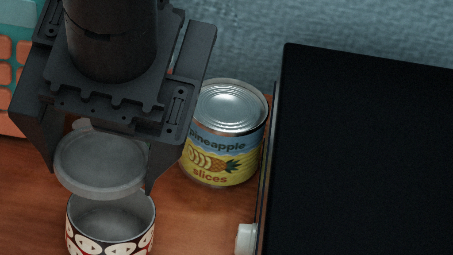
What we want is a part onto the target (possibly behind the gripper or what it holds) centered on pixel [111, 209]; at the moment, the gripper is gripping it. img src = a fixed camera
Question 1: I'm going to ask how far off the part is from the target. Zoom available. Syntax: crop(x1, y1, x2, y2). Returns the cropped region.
crop(0, 45, 210, 255)
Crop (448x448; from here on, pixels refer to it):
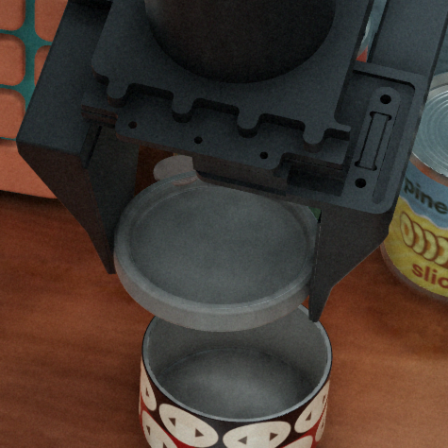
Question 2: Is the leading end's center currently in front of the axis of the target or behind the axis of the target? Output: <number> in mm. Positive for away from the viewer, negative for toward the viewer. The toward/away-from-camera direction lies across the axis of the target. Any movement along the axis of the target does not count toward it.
10
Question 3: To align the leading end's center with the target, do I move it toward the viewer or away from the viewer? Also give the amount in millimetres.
Toward, 10 mm
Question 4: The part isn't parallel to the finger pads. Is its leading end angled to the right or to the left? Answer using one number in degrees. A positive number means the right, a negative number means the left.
1
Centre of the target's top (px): (237, 350)
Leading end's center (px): (218, 258)
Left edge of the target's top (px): (141, 343)
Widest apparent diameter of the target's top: 192 px
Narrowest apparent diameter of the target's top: 139 px
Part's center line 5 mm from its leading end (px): (218, 247)
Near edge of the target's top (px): (232, 423)
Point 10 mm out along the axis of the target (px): (239, 329)
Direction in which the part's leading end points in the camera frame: [-0.11, 0.74, 0.67]
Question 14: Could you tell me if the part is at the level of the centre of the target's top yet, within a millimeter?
No
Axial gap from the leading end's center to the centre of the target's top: 32 mm
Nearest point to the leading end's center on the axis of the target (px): (243, 283)
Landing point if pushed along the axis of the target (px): (213, 326)
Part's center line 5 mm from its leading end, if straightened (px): (218, 247)
